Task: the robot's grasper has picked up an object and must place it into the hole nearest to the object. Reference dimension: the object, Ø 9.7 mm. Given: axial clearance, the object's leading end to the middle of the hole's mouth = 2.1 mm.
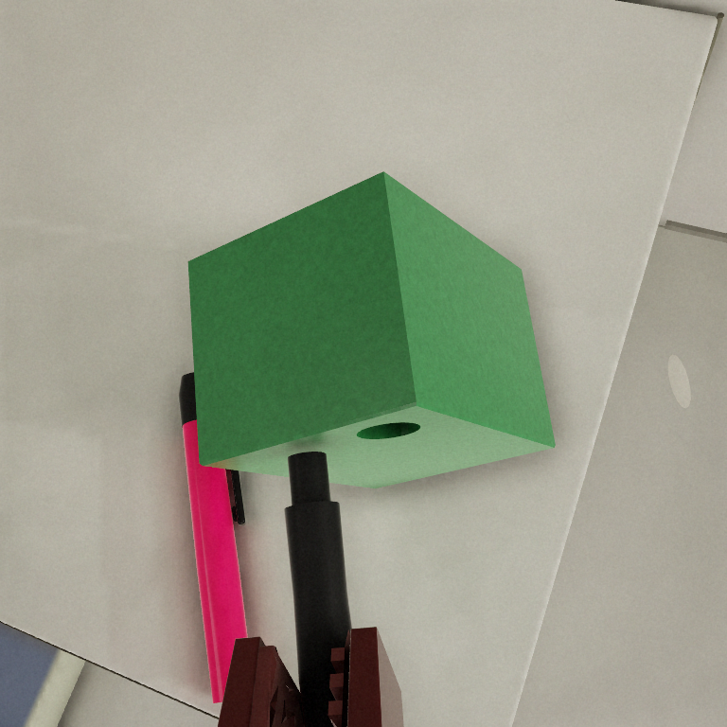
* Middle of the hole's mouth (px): [388, 431]
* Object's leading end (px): [306, 456]
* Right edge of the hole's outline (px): [420, 427]
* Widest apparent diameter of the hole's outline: 65 px
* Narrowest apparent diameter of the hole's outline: 15 px
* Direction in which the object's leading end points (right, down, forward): [-0.12, -0.94, 0.32]
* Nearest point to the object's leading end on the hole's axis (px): [390, 442]
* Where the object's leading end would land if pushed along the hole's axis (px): [305, 445]
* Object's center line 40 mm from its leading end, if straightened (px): [330, 696]
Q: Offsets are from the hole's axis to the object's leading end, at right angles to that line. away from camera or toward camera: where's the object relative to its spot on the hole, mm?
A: away from camera, 3.4 mm
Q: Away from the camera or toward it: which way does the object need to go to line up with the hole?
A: toward
